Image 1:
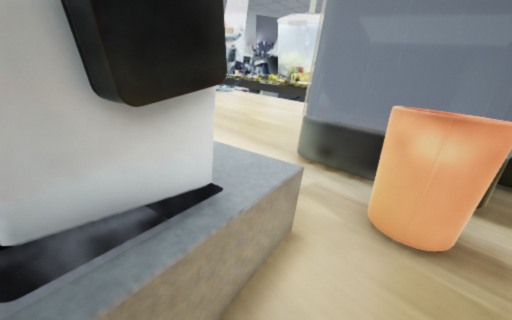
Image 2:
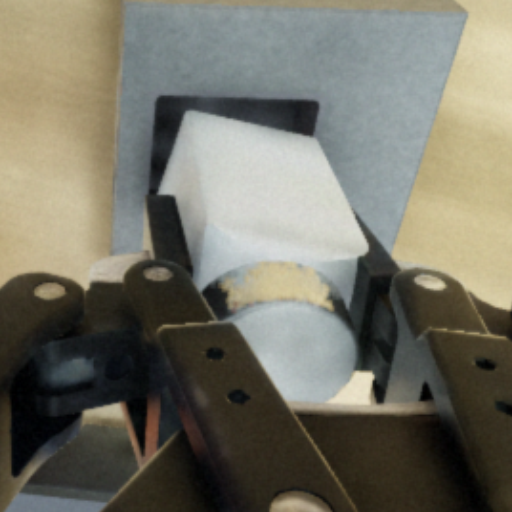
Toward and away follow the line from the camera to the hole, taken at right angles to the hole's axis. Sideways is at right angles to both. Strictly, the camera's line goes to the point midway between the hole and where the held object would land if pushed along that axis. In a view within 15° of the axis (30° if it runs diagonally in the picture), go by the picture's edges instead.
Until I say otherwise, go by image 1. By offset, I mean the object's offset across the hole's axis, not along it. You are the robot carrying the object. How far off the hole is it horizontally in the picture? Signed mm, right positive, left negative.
+1.9 mm
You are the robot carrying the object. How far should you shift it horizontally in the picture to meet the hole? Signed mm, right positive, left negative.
-1.9 mm
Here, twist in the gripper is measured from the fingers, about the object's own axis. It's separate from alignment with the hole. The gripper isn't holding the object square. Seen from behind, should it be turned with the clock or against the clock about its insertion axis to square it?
It should be turned against the clock.
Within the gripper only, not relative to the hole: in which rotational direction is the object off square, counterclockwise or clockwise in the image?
Clockwise
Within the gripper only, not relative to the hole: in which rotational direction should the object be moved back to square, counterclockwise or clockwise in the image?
Counterclockwise
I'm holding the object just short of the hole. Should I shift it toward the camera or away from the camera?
I should shift it toward the camera.
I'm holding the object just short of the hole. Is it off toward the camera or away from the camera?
It's off away from the camera.
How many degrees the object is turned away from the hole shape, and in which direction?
11.8° clockwise
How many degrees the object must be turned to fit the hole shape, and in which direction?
11.8° counterclockwise
